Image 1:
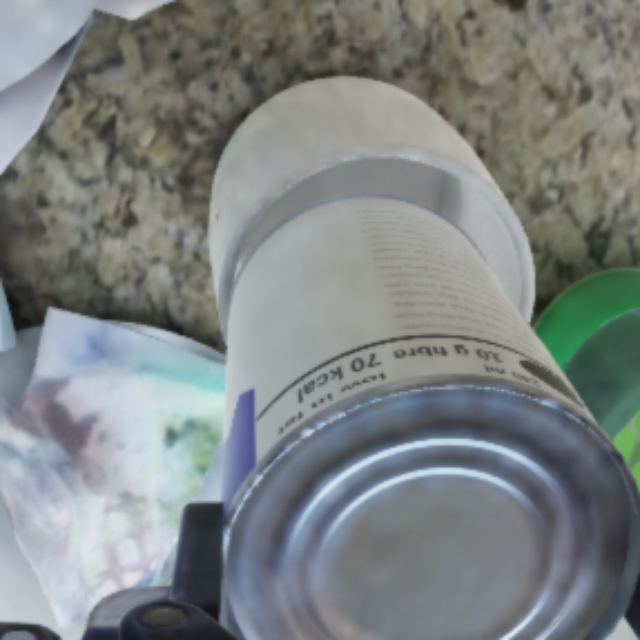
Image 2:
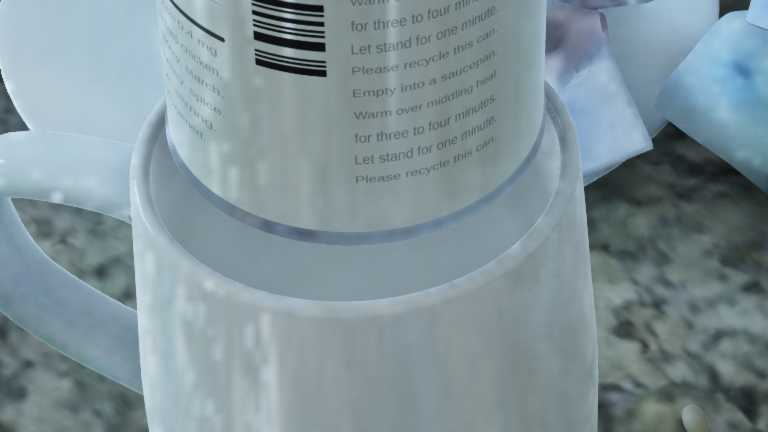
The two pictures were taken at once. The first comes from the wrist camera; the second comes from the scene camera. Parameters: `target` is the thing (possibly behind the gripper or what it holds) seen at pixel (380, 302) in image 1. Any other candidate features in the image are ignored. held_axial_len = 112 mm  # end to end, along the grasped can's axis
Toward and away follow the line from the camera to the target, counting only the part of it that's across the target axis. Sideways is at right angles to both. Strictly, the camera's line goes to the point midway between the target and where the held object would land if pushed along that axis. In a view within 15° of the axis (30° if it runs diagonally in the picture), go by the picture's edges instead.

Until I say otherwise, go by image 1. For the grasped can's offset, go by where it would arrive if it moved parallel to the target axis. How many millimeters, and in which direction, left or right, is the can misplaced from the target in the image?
6.4 mm, left

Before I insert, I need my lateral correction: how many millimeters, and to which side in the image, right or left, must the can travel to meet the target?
6.4 mm, right

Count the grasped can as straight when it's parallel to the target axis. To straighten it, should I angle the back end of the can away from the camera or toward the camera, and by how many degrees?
Away from the camera, 2 degrees

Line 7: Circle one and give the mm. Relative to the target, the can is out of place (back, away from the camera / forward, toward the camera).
Back, away from the camera, 3.5 mm

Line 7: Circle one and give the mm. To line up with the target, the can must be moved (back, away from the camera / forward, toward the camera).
Forward, toward the camera, 3.5 mm

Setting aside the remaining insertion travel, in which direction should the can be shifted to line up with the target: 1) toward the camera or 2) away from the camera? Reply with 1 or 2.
1
